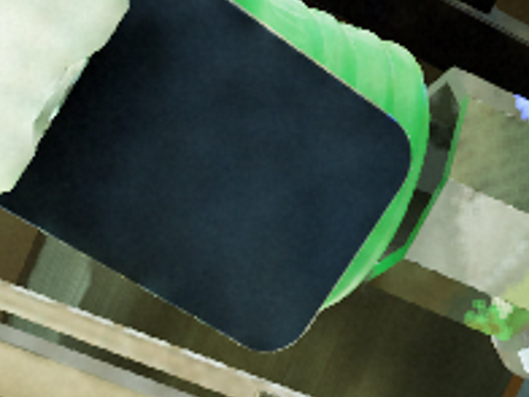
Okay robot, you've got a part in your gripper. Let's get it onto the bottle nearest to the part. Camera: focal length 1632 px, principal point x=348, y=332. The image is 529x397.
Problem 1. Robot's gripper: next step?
Swing the part's back end 7 deg further from the camera, pivoting on its leading end. Move the part 3.0 mm toward the top of the picture and 2.4 mm nearer to the camera. Then slide it straight on.
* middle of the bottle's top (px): x=409, y=174
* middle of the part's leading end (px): x=357, y=188
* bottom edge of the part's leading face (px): x=300, y=318
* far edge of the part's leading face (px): x=311, y=166
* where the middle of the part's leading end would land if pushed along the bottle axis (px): x=388, y=202
